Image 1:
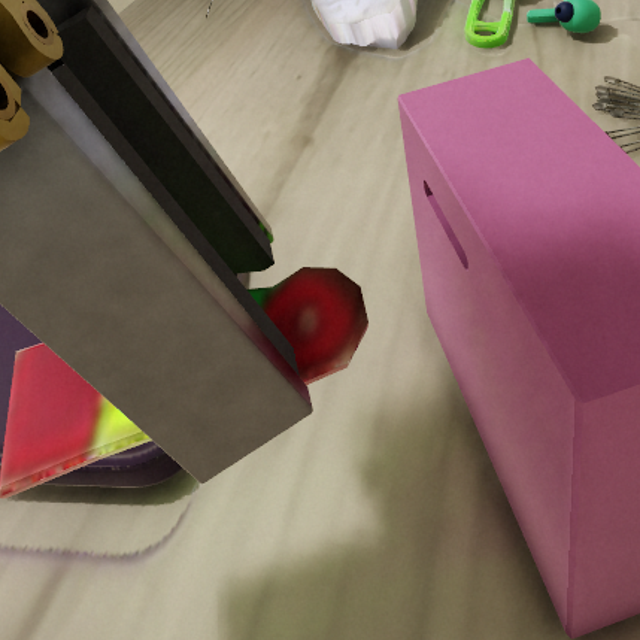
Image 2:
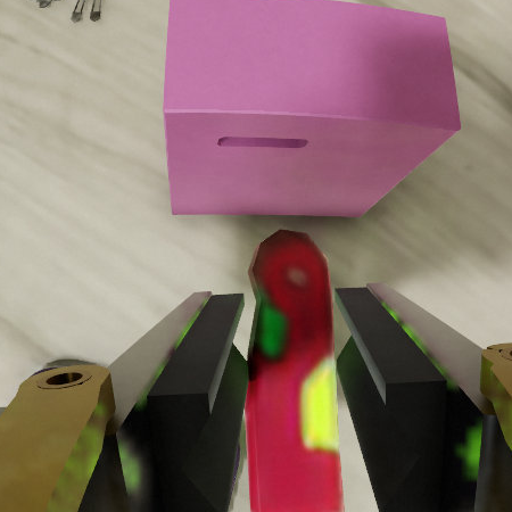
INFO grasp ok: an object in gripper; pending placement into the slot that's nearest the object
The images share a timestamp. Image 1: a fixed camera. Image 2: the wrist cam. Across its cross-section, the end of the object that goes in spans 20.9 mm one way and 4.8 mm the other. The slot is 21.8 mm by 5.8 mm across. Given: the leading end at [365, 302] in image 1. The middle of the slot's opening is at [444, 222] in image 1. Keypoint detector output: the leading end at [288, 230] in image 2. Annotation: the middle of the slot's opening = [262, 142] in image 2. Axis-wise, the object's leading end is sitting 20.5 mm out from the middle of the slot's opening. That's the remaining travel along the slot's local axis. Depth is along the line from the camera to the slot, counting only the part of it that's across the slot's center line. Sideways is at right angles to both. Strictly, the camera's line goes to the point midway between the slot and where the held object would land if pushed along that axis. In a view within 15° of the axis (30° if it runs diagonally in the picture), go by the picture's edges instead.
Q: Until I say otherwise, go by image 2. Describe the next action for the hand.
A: Roll the object 11 degrees anticlockwise, as seen from its back end. Shift the object 6 mm to the left and 8 mm nearer to the camera. Then slide it straight in.
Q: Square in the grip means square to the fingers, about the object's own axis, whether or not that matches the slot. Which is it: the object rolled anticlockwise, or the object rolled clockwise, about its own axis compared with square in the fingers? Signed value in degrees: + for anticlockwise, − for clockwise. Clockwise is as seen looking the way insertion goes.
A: -21
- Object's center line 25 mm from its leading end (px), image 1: [245, 343]
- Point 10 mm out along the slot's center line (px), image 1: [399, 236]
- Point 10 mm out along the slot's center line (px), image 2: [263, 180]
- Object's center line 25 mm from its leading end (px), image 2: [292, 332]
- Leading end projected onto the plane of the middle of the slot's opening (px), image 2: [286, 153]
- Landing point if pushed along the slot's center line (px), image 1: [461, 272]
